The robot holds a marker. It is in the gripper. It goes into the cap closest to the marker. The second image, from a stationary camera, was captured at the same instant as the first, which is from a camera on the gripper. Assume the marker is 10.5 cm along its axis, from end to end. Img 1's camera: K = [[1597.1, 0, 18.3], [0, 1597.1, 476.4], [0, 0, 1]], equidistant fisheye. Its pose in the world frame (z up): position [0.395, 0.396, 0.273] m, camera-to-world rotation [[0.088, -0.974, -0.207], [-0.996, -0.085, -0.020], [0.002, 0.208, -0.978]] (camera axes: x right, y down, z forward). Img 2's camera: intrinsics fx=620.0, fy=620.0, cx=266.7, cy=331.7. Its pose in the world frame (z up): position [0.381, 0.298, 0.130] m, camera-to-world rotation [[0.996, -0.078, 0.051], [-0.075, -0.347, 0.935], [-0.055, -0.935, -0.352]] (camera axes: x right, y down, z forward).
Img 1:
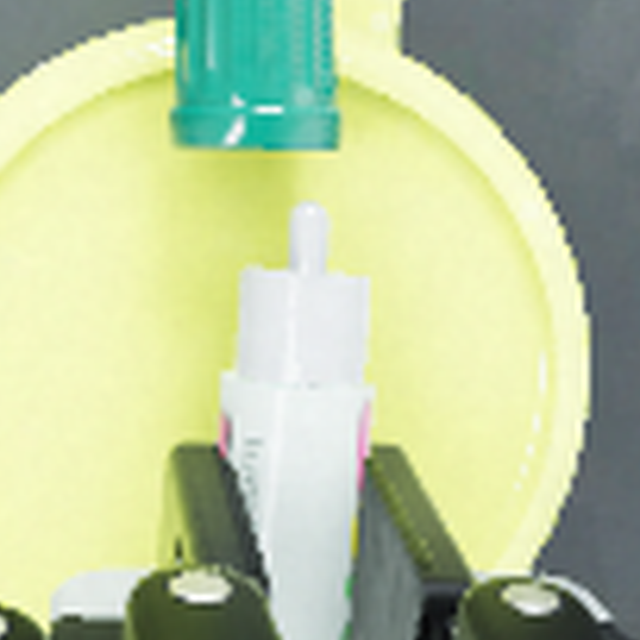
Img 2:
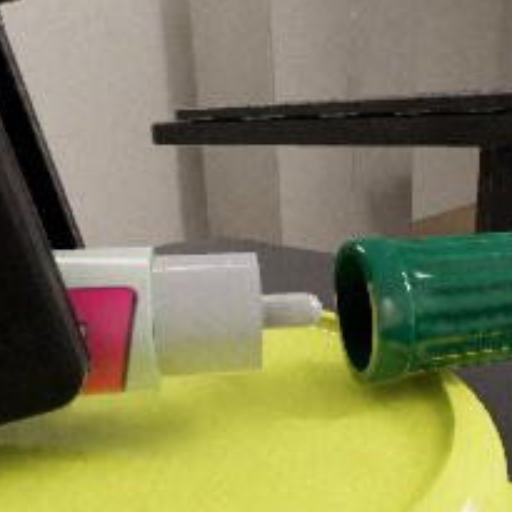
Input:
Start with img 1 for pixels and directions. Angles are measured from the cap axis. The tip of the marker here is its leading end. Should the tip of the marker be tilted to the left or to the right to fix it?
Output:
The tip should be tilted to the left.
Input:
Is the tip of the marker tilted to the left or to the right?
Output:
The tip is tilted to the right.
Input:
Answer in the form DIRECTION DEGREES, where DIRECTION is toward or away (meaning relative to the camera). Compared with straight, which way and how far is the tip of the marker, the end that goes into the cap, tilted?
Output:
away 3
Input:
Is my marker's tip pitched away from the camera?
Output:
Yes.
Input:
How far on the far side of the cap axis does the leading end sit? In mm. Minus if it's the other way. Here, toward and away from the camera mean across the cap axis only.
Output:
-2
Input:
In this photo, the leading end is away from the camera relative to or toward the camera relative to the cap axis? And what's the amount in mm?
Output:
2 mm toward
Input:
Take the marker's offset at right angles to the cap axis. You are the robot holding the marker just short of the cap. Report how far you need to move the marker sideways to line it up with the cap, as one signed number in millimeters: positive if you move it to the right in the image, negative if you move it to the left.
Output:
-6 mm
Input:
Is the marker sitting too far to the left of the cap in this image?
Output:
No
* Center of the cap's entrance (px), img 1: (255, 149)
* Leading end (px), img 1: (310, 201)
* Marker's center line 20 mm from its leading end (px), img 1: (299, 391)
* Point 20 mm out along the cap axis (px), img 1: (254, 336)
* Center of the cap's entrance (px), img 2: (353, 312)
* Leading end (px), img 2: (322, 310)
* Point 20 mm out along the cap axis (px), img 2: (194, 331)
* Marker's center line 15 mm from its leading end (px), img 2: (191, 316)
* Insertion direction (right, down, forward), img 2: [0.98, -0.11, 0.14]
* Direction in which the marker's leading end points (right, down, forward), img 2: [0.99, -0.05, 0.10]
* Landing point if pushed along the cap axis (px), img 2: (367, 304)
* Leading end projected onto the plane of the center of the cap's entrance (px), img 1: (311, 149)
